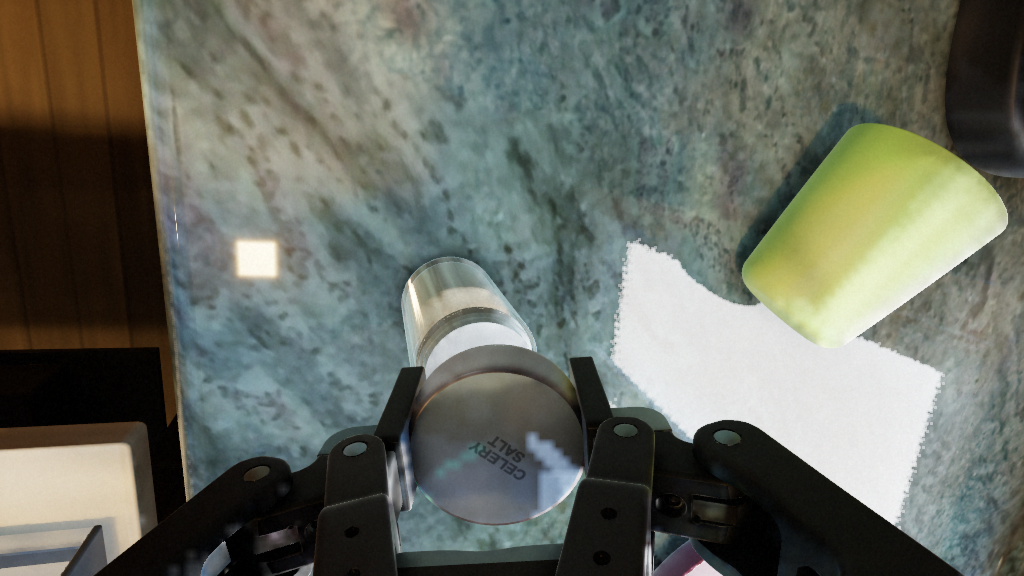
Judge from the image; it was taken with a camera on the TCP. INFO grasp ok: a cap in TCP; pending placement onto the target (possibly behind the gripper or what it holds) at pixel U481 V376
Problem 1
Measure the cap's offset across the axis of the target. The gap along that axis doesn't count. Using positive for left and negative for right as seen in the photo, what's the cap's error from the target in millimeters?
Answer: +1 mm
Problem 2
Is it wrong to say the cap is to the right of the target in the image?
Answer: Yes
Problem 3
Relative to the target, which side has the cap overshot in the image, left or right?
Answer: Left
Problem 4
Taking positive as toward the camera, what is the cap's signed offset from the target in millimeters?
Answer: +2 mm
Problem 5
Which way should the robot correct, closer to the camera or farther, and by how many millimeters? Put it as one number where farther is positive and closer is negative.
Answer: +2 mm
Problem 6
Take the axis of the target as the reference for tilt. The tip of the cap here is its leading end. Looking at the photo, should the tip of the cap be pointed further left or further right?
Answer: It should be pointed further left.
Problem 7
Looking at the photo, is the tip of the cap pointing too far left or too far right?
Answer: It's pointing too far right.
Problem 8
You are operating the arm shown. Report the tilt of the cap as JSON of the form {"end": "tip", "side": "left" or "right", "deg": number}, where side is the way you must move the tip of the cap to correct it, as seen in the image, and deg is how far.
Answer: {"end": "tip", "side": "left", "deg": 12}
